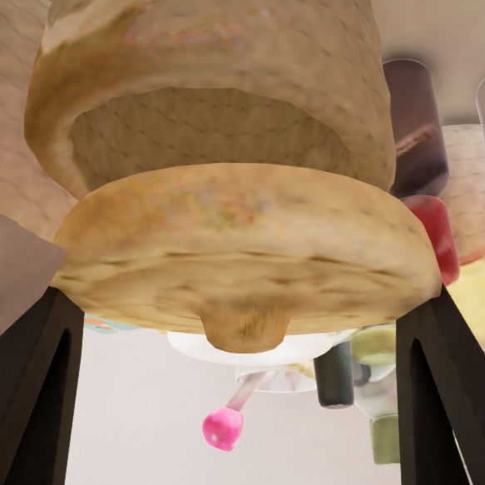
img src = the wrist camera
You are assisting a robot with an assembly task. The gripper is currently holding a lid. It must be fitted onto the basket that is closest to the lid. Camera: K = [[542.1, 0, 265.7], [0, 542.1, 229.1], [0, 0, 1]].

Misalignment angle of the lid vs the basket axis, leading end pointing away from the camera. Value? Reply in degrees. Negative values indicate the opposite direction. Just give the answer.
-8

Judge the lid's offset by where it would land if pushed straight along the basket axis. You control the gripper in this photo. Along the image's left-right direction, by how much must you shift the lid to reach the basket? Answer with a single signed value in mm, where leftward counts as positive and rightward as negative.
+6.0 mm

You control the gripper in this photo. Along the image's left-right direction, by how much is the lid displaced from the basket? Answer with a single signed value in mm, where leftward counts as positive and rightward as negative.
-6.0 mm

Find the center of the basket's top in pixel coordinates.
x=220, y=182

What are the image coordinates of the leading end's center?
x=246, y=237

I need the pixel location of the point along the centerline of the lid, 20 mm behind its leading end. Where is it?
x=244, y=332

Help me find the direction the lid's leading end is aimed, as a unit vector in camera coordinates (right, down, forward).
[0.01, -0.94, 0.35]

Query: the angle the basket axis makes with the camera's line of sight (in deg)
57°

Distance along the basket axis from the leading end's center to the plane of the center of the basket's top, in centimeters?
1.37 cm
